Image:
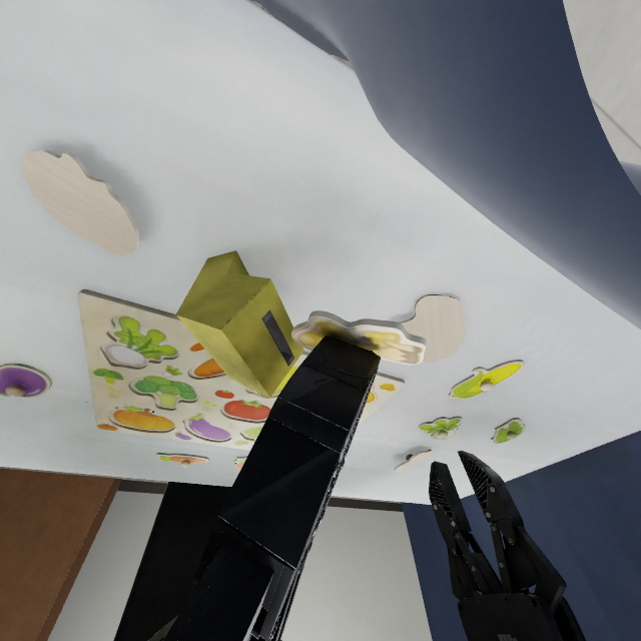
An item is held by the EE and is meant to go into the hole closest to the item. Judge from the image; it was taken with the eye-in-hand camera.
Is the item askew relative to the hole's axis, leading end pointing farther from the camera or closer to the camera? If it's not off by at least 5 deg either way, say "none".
Farther
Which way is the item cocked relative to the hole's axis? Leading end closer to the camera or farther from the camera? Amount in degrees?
Farther, 11 deg
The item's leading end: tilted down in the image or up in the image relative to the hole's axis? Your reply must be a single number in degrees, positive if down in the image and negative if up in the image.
12
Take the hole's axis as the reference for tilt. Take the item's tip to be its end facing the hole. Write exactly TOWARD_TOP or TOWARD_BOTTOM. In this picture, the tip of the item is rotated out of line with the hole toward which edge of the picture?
TOWARD_BOTTOM
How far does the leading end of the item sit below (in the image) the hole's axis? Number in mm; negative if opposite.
-2.3
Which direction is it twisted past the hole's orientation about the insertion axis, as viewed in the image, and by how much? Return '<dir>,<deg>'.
counterclockwise,16
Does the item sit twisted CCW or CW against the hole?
It sits twisted 16° CCW.
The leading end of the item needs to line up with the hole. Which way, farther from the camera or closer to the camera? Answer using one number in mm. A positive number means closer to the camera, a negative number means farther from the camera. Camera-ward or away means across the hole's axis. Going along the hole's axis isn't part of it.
-0.8
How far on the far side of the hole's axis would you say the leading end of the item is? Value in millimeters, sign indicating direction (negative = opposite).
-0.8
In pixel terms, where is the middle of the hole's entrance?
x=280, y=340
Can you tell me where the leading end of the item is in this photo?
x=298, y=341
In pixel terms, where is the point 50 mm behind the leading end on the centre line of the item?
x=382, y=341
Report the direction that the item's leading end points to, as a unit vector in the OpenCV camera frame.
[-0.76, 0.05, 0.65]
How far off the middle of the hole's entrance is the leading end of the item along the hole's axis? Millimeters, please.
13.5 mm
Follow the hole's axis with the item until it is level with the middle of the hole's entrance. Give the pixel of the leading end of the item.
x=280, y=336
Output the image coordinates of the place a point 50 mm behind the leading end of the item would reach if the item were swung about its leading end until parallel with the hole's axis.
x=386, y=368
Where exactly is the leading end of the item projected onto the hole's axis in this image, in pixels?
x=298, y=346
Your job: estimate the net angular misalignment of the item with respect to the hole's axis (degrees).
16 deg
